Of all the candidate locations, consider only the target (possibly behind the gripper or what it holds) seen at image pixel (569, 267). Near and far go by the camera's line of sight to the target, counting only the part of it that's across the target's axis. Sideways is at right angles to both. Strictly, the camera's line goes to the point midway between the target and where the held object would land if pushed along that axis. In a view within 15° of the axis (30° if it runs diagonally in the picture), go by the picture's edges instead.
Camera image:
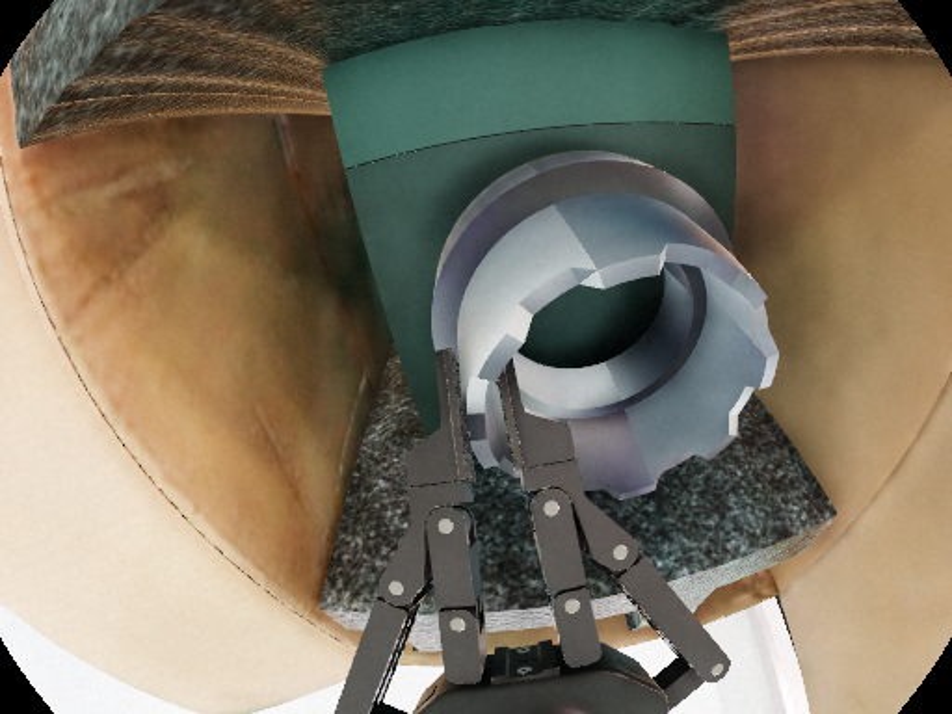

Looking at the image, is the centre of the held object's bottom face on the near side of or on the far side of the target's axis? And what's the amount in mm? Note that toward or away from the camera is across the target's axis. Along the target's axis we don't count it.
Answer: far side, 7.7 mm

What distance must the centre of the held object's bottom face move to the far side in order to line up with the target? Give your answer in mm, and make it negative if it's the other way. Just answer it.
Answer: -7.7

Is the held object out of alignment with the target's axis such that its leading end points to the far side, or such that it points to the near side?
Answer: near side

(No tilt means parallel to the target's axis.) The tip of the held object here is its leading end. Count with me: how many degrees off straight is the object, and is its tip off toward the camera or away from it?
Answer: 4.4 degrees, toward the camera.
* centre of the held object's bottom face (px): [583, 298]
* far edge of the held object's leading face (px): [633, 384]
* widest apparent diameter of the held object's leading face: 280 px
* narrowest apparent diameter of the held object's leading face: 244 px
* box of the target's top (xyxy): [318, 30, 727, 457]
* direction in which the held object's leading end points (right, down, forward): [-0.03, -0.61, 0.79]
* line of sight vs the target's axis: 24.0 deg
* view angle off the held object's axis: 33.5 deg
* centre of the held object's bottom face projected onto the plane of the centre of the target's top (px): [573, 282]
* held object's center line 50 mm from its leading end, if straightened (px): [623, 369]
